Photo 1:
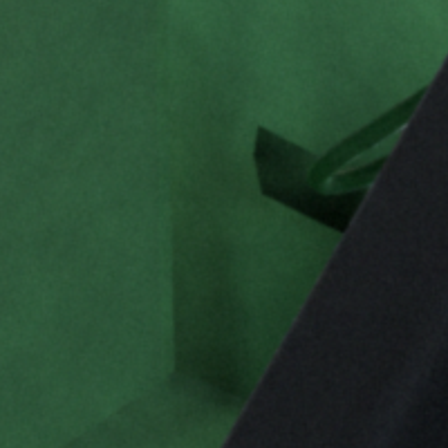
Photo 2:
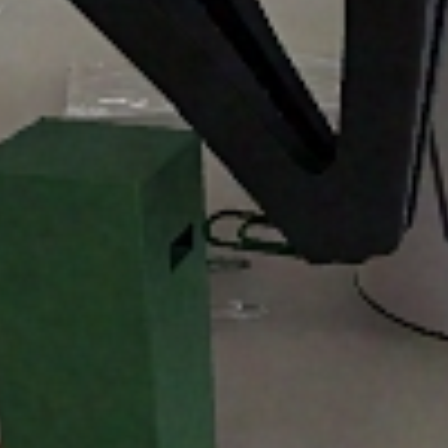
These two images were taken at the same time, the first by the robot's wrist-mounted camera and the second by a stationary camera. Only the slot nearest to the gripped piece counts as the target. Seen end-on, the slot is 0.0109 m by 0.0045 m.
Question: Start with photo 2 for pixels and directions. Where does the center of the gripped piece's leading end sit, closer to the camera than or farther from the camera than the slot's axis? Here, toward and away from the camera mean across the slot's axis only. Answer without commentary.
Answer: Farther
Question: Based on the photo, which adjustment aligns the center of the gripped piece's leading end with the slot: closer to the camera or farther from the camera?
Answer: Closer
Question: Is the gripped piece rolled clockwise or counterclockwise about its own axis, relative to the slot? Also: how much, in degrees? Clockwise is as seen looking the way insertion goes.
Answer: 27° counterclockwise
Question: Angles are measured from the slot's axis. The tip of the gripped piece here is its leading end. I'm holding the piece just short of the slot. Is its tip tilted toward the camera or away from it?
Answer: Away from the camera.
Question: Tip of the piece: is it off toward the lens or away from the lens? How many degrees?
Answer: Away from the lens, 2°
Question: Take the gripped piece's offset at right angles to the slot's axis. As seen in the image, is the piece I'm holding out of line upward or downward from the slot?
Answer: upward
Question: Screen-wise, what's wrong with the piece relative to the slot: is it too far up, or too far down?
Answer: It's too far up on the screen.
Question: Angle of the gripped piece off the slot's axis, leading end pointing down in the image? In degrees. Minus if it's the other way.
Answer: -2
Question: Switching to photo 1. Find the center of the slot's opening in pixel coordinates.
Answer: (330, 194)
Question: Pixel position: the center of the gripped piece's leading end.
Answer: (323, 188)
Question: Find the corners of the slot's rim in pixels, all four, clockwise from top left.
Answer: (251, 121), (398, 197), (405, 264), (255, 191)
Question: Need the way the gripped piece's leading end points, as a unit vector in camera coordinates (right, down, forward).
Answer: [-0.78, 0.52, 0.34]
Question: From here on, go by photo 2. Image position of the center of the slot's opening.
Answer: (182, 246)
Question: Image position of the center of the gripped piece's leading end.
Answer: (203, 225)
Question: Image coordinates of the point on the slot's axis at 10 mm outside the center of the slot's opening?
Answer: (244, 253)
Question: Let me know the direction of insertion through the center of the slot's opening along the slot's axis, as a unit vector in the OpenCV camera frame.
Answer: [-0.98, -0.11, 0.17]
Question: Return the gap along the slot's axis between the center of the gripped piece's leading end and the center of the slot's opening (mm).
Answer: 2.5
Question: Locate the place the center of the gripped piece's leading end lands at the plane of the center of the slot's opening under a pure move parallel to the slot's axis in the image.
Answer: (188, 223)
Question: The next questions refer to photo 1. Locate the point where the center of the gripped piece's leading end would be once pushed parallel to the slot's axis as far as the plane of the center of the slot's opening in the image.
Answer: (289, 211)
